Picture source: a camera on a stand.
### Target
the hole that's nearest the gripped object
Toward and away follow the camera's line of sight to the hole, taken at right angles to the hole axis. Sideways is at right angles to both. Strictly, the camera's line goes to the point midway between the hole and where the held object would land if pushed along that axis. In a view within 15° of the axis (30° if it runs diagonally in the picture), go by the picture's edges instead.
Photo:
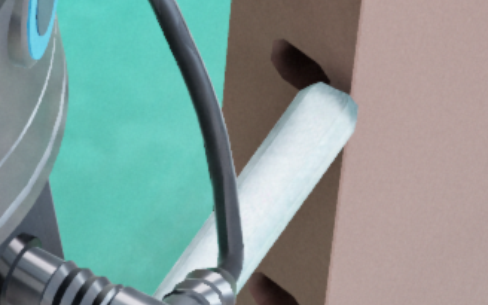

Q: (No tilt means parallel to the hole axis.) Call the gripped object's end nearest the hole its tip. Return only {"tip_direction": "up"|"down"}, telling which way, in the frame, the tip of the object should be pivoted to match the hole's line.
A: {"tip_direction": "down"}

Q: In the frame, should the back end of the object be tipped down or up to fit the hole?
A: up

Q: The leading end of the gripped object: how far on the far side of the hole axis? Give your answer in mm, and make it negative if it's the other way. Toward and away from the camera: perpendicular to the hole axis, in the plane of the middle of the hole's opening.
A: -4.3

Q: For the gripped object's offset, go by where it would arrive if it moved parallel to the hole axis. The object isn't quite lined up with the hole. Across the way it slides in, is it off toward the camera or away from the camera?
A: toward

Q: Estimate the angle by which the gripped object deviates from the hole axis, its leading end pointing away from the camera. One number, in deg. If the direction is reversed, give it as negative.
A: 4

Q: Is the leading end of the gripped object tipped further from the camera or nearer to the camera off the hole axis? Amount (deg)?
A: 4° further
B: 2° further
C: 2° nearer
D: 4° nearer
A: A

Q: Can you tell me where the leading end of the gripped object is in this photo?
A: (334, 102)

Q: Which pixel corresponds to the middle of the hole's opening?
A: (300, 71)

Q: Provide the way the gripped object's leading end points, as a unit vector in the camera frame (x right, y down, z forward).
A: [0.49, -0.68, 0.55]

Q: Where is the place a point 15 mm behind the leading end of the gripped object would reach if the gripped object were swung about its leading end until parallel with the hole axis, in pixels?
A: (268, 156)

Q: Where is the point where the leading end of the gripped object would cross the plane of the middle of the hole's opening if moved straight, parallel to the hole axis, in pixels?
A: (340, 97)
